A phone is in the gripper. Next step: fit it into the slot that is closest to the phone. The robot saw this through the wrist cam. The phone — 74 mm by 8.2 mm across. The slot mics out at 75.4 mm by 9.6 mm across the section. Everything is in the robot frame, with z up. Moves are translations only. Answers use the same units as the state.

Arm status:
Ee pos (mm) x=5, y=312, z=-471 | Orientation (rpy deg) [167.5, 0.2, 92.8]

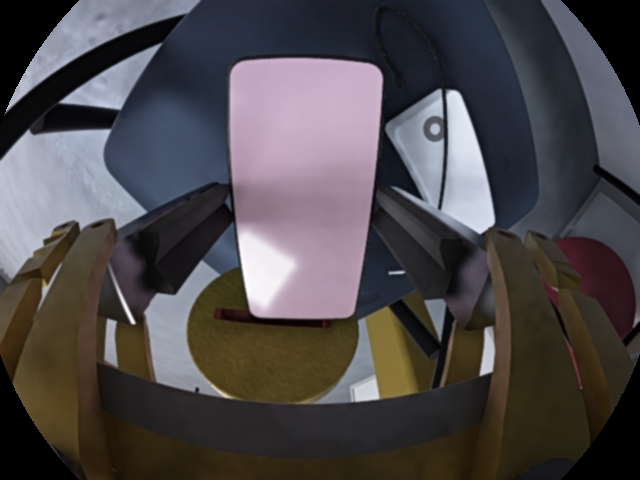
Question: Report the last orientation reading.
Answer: [167.5, 0.2, 92.8]
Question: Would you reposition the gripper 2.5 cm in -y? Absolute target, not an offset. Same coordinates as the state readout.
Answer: x=5, y=287, z=-471
